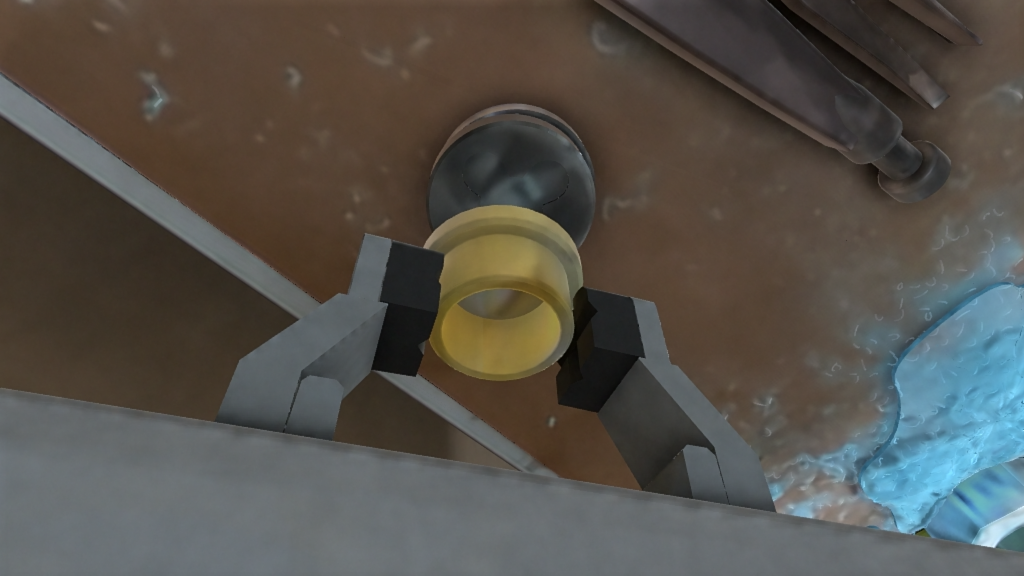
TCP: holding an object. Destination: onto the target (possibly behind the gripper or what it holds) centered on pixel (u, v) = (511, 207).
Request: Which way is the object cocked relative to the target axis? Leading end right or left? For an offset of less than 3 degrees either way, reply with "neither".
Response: neither
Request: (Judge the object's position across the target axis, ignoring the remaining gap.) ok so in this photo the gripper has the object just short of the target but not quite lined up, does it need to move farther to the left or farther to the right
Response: farther to the right
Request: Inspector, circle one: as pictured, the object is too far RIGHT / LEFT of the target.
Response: Left
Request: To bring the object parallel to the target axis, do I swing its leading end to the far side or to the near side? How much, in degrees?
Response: far side, 12 degrees
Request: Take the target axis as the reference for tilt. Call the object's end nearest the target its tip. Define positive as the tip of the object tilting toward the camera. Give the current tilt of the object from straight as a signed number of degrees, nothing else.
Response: 12
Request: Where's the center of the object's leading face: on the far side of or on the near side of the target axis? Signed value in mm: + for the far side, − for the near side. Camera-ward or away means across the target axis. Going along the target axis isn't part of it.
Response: -6
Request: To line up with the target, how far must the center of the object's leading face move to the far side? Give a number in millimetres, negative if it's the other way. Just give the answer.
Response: 6
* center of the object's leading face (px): [499, 274]
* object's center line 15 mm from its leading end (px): [500, 323]
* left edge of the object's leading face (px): [419, 280]
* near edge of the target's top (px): [502, 121]
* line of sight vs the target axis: 20 degrees
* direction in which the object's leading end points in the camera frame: [-0.03, -0.64, 0.77]
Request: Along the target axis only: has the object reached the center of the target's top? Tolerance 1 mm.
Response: no
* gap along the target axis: 55 mm
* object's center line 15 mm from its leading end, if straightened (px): [502, 309]
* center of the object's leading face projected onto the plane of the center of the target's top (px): [493, 189]
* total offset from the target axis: 7 mm
